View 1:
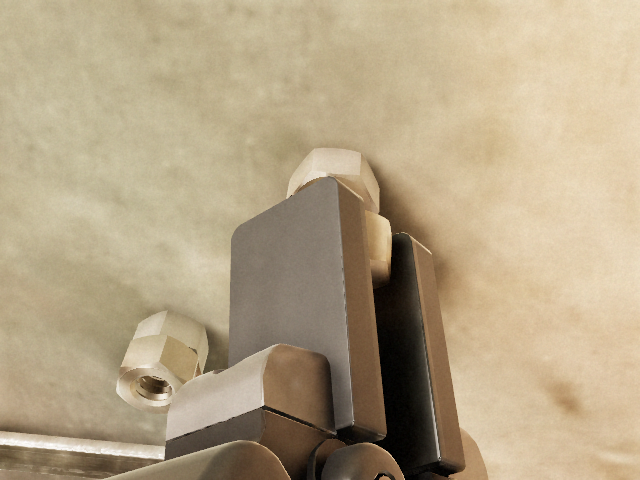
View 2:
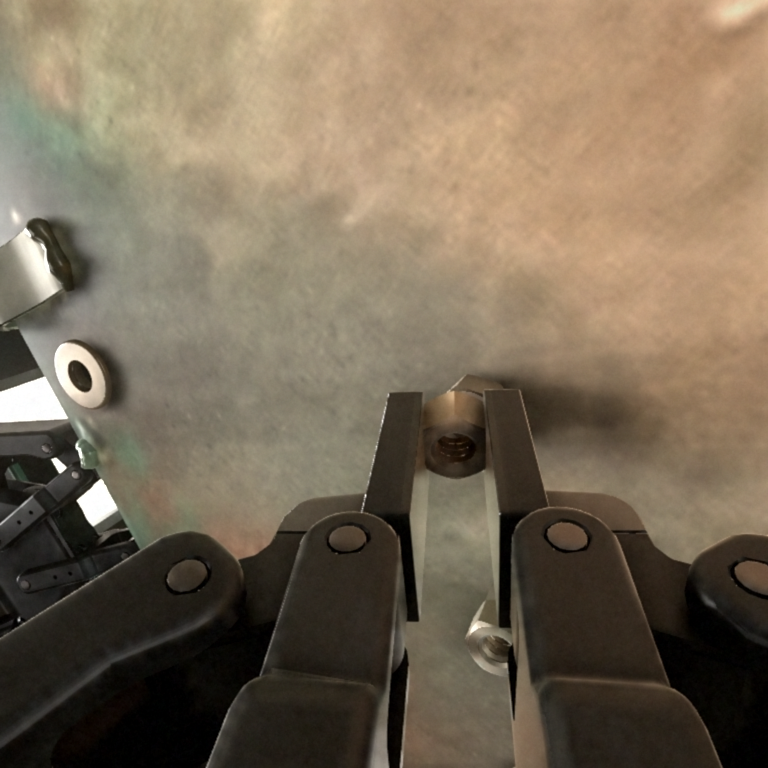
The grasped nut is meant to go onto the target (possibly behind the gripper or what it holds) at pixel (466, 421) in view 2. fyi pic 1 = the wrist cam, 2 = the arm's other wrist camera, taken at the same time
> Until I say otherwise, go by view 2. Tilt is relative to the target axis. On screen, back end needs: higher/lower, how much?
Higher, 14°

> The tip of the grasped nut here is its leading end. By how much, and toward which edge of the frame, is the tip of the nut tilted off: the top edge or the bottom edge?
14° toward the top edge

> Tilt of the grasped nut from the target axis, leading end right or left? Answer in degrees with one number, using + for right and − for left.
-18

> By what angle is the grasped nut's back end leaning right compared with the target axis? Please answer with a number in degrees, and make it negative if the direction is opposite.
+18

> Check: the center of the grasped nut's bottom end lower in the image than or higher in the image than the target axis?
higher

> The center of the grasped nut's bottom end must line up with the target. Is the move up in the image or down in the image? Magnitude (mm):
down, 3.4 mm
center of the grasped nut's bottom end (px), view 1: (346, 229)
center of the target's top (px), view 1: (332, 209)
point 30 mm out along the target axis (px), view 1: (319, 333)
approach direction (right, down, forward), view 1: [0.07, -0.61, 0.79]
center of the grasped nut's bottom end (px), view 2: (455, 421)
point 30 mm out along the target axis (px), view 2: (414, 490)
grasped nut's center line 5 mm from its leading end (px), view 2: (455, 438)
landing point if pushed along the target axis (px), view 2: (467, 406)
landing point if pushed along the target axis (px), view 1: (348, 200)

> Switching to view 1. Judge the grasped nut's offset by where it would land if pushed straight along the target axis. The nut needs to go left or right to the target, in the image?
Left

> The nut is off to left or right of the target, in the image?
Right
